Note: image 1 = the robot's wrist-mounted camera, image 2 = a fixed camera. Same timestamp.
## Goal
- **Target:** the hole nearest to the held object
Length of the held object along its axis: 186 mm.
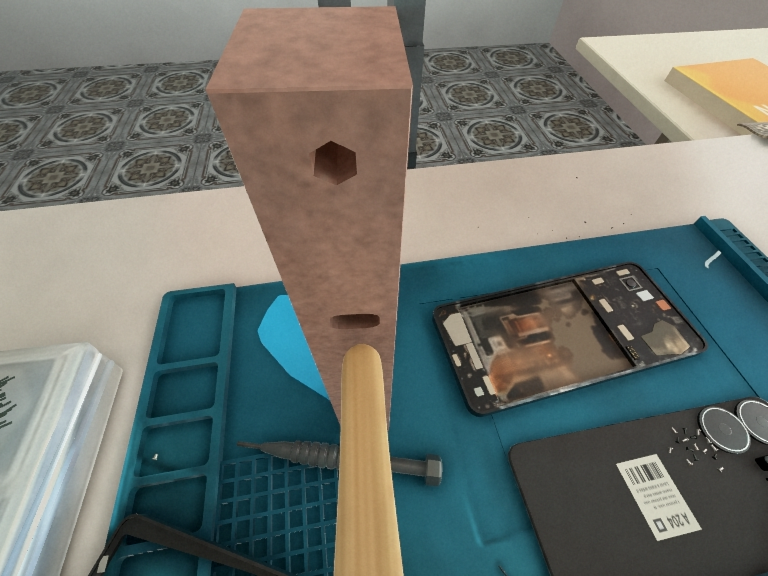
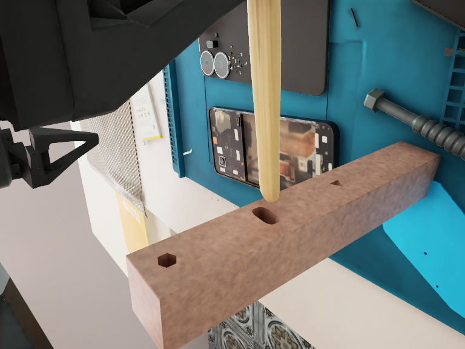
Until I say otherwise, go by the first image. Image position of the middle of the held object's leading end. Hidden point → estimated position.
(361, 346)

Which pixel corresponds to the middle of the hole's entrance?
(354, 321)

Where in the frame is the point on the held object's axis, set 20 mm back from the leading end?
(363, 421)

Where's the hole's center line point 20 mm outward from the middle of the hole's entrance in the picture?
(355, 397)

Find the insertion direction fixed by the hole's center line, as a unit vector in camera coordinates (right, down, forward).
[-0.06, -0.82, 0.57]

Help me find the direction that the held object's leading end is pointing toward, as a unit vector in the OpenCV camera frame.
[-0.07, -0.73, 0.68]

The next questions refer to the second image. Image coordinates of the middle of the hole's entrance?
(265, 215)

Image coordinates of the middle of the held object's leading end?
(269, 200)

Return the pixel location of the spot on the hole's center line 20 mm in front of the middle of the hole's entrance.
(269, 174)

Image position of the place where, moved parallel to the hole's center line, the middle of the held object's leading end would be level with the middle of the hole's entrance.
(268, 211)

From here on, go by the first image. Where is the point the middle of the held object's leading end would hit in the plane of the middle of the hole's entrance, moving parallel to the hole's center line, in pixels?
(360, 326)

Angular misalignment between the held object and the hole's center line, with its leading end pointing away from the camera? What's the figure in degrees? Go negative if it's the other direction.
8.0

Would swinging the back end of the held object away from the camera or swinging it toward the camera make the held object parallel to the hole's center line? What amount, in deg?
away, 8.0 degrees

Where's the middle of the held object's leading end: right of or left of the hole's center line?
right

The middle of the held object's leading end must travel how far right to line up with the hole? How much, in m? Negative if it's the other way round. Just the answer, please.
-0.002

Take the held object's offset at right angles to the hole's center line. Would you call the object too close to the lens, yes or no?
No

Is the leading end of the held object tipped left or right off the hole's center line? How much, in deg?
left, 0.2 degrees

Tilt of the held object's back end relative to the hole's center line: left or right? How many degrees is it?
right, 0.2 degrees
